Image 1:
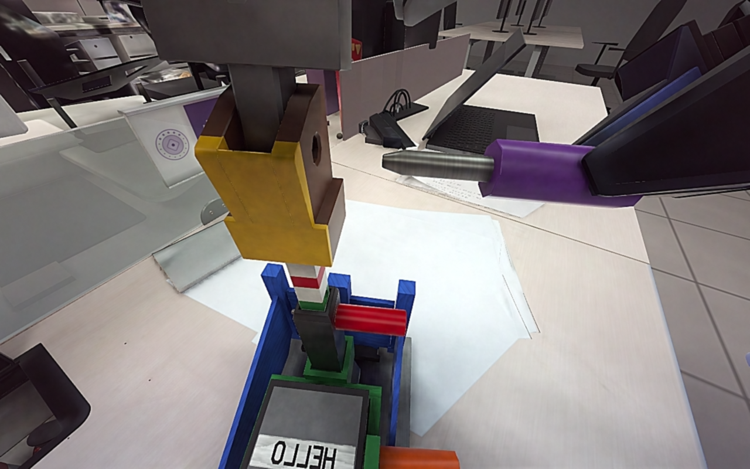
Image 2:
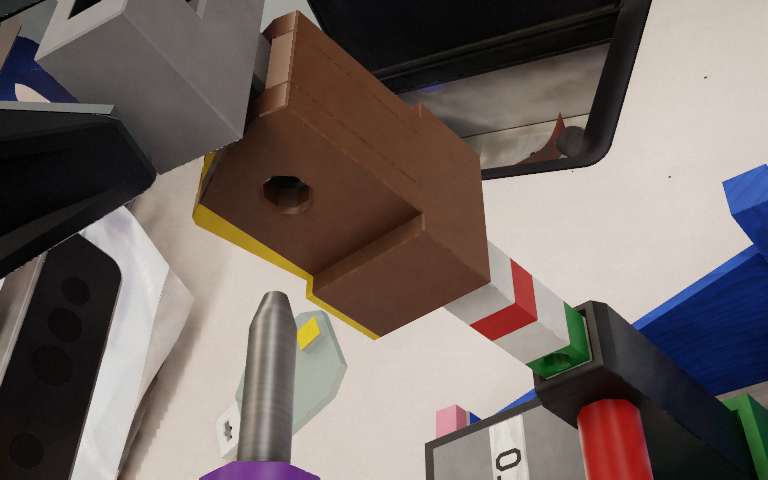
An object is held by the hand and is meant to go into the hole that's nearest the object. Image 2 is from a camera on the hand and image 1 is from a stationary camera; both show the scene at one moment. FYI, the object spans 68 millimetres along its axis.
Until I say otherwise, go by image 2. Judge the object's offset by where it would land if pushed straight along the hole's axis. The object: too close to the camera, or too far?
Too far
